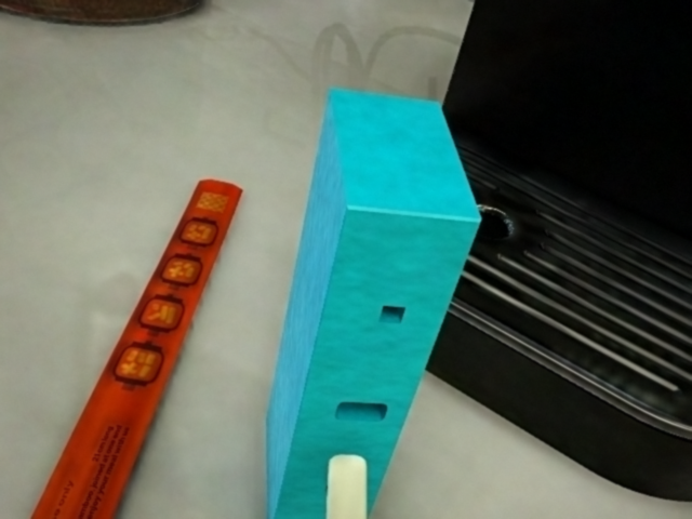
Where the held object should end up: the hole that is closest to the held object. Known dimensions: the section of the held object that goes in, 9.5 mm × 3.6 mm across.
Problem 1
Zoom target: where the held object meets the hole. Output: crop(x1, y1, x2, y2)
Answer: crop(260, 359, 420, 519)
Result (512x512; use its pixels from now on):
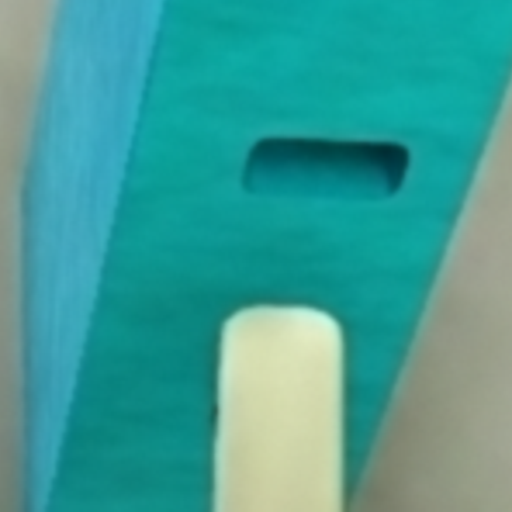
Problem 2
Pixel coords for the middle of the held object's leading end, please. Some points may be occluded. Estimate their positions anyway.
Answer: (282, 313)
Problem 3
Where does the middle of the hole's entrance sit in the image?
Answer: (325, 169)
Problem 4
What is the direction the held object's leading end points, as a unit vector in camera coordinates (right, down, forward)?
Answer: [0.02, -0.68, 0.73]
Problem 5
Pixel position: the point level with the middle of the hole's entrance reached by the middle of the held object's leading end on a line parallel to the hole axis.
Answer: (268, 179)
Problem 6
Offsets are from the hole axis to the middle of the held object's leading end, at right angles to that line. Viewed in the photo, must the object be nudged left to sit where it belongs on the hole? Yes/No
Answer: No
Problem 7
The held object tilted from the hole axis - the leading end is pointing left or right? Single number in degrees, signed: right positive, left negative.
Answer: +6
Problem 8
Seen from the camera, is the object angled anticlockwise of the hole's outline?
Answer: Yes
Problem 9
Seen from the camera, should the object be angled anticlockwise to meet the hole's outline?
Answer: No
